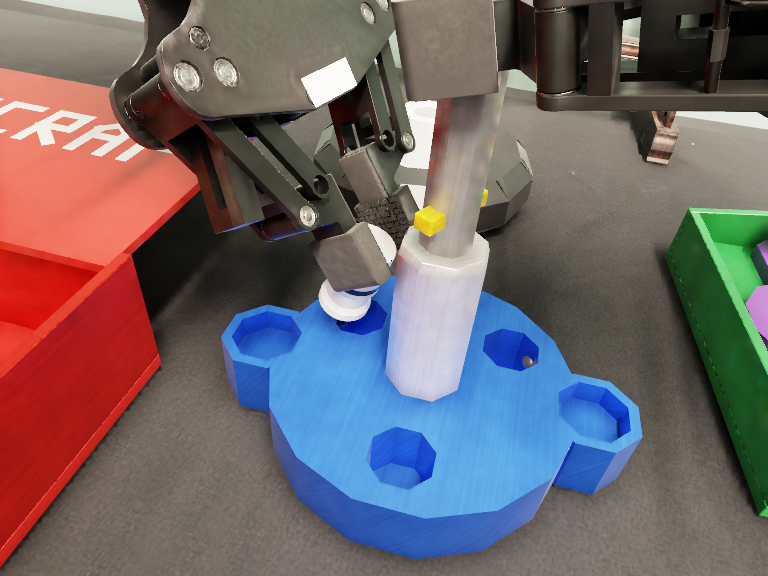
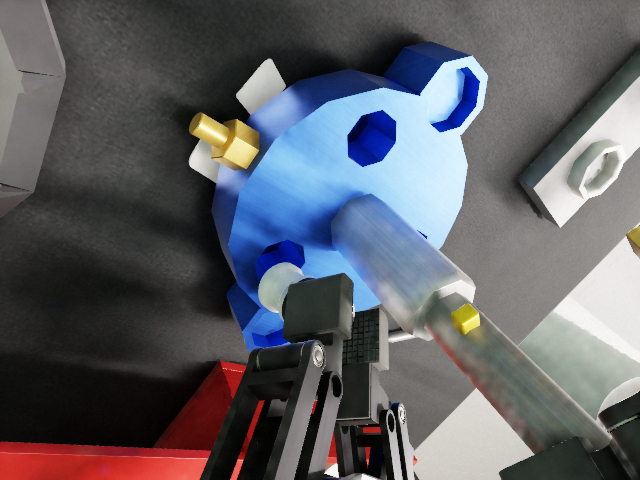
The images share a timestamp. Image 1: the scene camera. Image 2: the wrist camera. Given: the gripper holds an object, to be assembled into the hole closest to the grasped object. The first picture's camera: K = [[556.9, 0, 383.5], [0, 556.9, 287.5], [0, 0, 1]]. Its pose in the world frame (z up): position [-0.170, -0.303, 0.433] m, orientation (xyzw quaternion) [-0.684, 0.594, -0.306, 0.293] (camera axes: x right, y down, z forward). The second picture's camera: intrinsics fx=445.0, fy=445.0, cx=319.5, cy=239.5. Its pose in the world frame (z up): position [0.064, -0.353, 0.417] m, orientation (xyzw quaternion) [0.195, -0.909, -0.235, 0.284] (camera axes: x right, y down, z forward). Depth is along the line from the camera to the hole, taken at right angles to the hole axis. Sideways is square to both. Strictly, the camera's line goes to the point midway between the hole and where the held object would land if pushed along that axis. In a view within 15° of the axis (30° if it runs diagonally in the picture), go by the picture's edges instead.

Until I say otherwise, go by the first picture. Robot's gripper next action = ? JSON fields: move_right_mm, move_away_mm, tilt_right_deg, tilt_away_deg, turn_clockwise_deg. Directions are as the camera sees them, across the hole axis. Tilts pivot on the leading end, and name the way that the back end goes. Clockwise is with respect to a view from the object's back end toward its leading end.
{"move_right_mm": 6.1, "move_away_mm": -0.9, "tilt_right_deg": -15, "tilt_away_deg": 9, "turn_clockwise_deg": 0}
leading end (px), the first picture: (342, 302)
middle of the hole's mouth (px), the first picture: (359, 315)
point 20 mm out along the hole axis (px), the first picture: (361, 271)
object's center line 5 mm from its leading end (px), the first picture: (346, 294)
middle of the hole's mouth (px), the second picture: (280, 262)
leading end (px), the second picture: (277, 284)
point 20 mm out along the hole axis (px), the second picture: (302, 297)
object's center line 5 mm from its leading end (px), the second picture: (285, 289)
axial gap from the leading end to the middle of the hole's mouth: 5 mm
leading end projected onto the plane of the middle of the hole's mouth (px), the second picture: (272, 276)
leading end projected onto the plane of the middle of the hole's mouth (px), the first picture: (342, 312)
